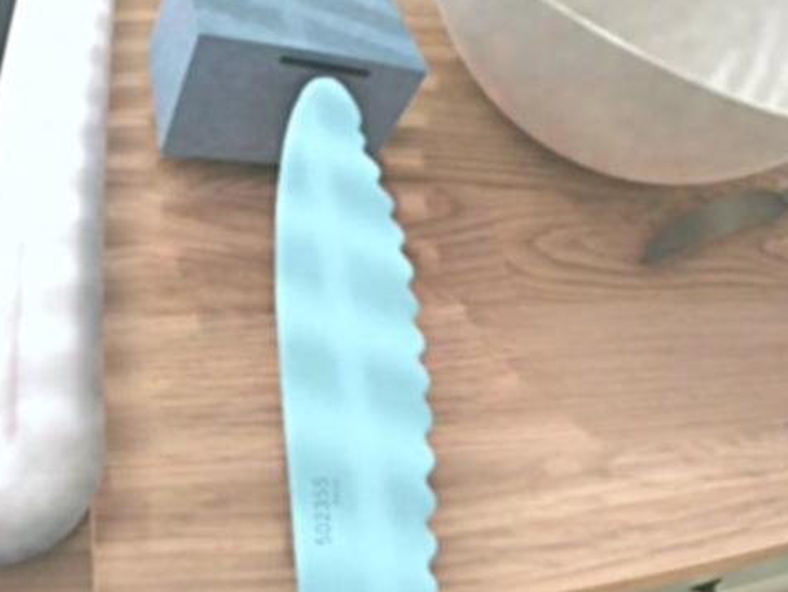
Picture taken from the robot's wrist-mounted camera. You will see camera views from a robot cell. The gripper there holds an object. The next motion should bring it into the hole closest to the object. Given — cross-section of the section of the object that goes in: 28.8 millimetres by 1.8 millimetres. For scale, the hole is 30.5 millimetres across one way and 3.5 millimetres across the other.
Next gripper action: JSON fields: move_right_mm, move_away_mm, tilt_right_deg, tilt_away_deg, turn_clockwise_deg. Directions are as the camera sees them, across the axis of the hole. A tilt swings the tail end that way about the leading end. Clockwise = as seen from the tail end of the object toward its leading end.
{"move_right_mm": 0.6, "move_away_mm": 0.0, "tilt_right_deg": 12, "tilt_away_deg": -2, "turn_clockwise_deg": 0}
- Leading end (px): (328, 79)
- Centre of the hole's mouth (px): (326, 66)
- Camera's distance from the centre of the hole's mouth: 23.7 cm
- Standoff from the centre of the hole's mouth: 6 mm
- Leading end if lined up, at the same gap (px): (330, 78)
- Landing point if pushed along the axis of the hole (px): (324, 67)
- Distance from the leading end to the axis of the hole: 1 mm
